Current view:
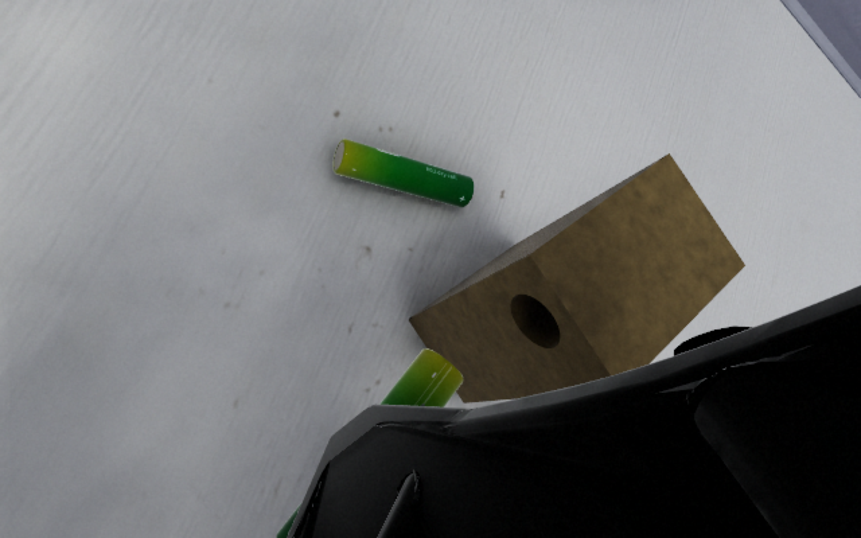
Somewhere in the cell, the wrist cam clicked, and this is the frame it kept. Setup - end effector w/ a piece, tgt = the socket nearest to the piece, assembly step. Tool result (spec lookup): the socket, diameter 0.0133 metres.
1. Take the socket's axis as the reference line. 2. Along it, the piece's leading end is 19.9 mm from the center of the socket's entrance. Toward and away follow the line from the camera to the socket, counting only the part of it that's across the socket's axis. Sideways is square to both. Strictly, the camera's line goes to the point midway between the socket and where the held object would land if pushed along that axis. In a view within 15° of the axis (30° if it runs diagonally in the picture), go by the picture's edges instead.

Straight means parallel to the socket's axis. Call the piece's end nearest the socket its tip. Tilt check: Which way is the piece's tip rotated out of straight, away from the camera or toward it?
The tip is rotated 11.8° toward the camera.
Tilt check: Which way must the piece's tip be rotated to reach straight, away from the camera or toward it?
The tip must be rotated 11.8° away from the camera.
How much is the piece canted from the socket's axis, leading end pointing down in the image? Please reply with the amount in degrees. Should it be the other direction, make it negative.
-13.9
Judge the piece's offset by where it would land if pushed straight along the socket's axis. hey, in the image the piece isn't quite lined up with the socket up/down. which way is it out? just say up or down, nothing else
up
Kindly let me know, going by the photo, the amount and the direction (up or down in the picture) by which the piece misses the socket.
Up, 5 mm
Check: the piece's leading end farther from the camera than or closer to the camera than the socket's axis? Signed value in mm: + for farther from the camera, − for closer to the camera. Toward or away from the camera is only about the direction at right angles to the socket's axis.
4
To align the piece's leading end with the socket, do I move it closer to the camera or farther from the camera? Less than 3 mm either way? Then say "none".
Closer
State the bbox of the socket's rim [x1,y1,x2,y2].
[510, 294, 560, 348]
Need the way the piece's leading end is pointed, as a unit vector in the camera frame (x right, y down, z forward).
[0.61, -0.73, 0.30]
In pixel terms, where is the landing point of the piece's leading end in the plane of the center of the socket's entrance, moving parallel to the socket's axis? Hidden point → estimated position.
(511, 310)
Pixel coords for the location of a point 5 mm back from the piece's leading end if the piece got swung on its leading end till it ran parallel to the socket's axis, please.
(426, 377)
